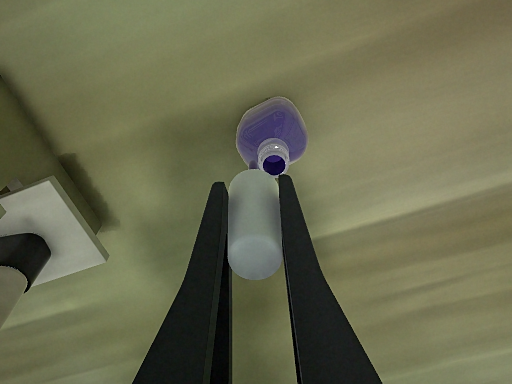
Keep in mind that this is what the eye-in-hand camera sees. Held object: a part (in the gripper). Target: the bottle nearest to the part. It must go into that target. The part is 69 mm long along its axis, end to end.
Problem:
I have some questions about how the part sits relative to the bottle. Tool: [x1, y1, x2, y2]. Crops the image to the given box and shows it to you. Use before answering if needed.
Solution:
[190, 110, 300, 220]
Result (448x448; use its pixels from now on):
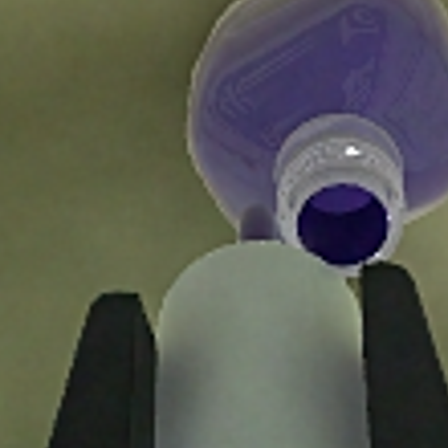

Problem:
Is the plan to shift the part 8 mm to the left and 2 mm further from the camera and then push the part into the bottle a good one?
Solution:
Not yet. That move goes the wrong way. Swing the part's tail end 5 deg further from the camera, pivoting on its leading end. Shift the part 8 mm to the right and 2 mm further from the camera. Then slide it straight in.

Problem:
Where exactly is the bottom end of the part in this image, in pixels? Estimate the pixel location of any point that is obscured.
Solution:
(257, 218)

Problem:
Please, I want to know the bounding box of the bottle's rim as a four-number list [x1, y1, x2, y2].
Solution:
[298, 185, 387, 266]

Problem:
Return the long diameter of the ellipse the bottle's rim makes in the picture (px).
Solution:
90 px

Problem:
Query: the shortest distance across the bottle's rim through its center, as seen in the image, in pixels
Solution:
81 px

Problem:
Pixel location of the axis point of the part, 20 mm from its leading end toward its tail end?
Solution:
(259, 299)

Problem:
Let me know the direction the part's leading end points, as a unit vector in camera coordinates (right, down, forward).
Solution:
[-0.01, -0.41, 0.91]

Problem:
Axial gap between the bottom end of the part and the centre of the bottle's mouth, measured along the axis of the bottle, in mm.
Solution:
3 mm

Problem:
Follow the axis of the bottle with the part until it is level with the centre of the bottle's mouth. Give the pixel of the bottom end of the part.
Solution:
(257, 207)

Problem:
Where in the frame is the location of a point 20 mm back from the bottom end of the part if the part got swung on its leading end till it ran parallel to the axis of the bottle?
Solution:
(256, 316)

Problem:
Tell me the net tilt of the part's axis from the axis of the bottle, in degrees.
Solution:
5 deg
